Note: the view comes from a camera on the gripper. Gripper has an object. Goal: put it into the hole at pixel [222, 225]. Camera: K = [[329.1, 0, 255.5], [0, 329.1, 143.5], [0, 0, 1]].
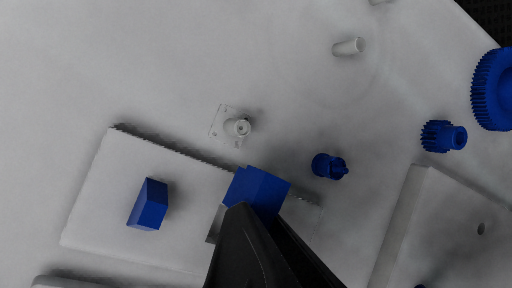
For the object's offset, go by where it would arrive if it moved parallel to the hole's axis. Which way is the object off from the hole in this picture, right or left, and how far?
Right, 2.5 mm
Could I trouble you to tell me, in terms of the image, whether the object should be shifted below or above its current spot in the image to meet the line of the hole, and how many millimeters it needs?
Below, 21.3 mm
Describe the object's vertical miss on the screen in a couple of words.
Too far up
